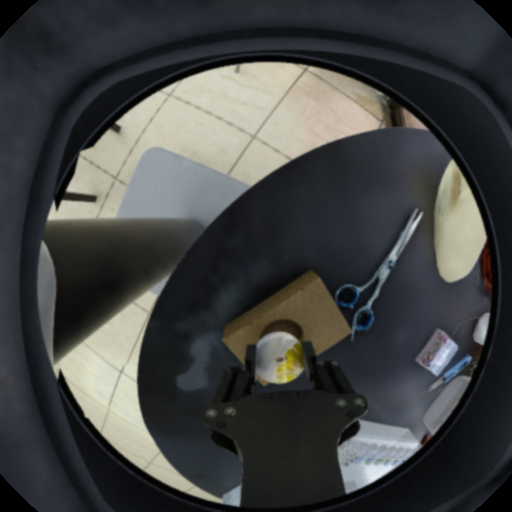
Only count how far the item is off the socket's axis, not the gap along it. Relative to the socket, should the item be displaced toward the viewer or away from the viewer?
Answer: Toward the viewer
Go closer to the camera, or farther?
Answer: Closer.
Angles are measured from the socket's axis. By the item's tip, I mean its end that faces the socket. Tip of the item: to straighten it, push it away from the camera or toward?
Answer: Toward
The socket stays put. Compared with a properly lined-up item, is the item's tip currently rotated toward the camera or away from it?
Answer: The tip is rotated 14.9° away from the camera.
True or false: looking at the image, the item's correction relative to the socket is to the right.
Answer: True
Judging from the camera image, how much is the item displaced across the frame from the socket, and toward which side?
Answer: 6.0 mm toward the left
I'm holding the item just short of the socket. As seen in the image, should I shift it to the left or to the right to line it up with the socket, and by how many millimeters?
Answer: To the right, 6.0 mm
